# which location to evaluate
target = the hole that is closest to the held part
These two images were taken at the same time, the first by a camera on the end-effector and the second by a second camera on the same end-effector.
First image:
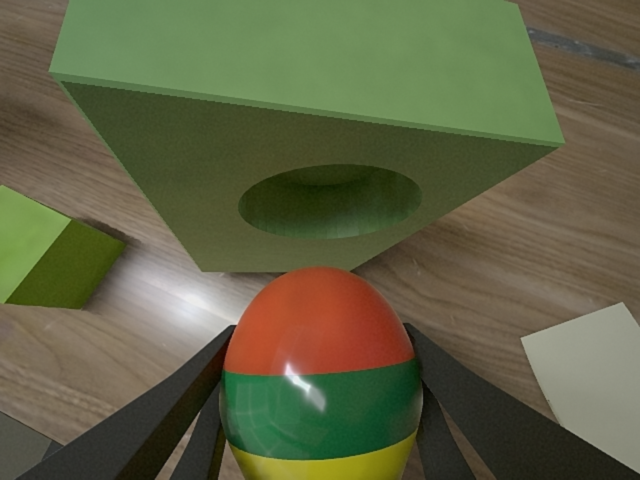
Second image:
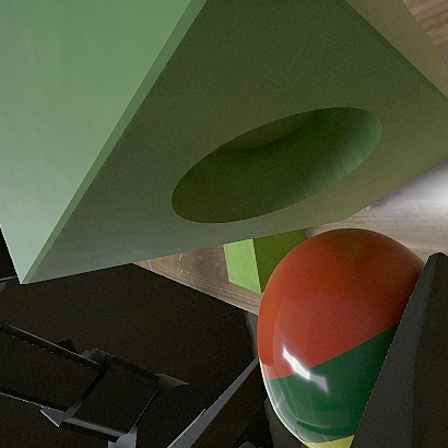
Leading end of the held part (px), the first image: (315, 268)
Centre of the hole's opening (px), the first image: (329, 212)
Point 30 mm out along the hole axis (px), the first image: (334, 298)
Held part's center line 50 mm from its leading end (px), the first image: (323, 432)
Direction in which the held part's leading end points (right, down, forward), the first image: [-0.05, -0.96, 0.28]
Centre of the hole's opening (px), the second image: (287, 176)
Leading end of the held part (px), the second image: (313, 237)
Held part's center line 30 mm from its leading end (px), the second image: (355, 325)
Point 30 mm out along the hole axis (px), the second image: (329, 267)
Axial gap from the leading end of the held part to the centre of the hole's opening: 19.0 mm
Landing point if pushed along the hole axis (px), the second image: (288, 184)
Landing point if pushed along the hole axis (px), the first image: (313, 217)

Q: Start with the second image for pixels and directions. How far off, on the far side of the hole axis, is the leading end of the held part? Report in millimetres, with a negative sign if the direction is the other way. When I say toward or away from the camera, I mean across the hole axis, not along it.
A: 6.9

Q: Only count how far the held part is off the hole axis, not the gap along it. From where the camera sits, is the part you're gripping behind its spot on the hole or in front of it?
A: Behind

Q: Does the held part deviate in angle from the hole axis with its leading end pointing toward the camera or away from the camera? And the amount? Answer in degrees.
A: 0°

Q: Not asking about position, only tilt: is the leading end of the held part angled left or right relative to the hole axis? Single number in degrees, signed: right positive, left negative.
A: -1

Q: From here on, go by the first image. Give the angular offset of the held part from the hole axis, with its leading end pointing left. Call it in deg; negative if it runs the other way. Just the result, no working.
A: 0

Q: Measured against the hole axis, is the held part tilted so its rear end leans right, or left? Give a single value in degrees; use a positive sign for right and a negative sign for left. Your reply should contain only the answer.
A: 0
